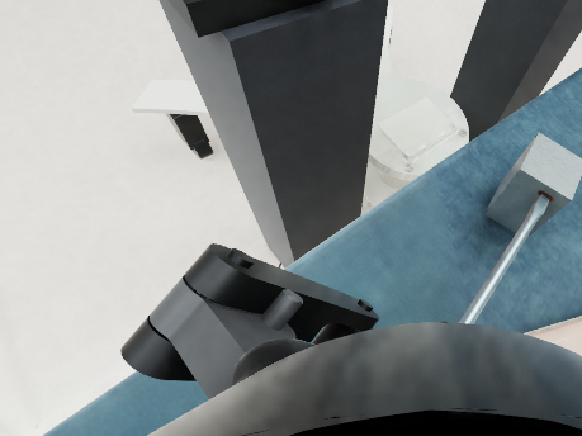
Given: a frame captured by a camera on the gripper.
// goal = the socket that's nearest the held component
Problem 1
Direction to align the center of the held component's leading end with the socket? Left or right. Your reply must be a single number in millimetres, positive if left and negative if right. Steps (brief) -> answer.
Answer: Leading end at [545, 197], socket at [545, 195]
Gap along the axis ≈ 0.7 mm
Pushed straight in, it lands at [545, 196]
Its miss has a component of 0.6 px right
Scale that way ≈ 1.69 px/mm
Offset = 0.6 / 1.69 = 0.4 mm
Final answer: 0.4
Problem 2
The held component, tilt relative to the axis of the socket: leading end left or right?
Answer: right
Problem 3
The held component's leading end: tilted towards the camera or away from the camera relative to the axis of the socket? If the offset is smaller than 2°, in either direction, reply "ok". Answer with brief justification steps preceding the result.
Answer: If it were straight, the held component would be seen about 52° from end-on
It's seen about 45° from end-on
Its tail end leans 52 - 45 = 7° towards the camera, so its leading end points away from the camera
Final answer: away
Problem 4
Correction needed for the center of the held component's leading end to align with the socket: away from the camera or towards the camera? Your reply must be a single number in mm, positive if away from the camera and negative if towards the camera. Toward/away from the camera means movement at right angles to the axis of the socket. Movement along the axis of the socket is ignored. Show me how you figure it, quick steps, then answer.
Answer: Leading end at [545, 197], socket at [545, 195]
Gap along the axis ≈ 0.7 mm
Pushed straight in, it lands at [545, 196]
Its miss has a component of 0.2 px away from the camera
Scale that way ≈ 1.04 px/mm
Offset = 0.2 / 1.04 = 0.2 mm
Final answer: -0.2
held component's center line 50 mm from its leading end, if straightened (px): [515, 265]
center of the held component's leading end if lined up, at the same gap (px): [545, 196]
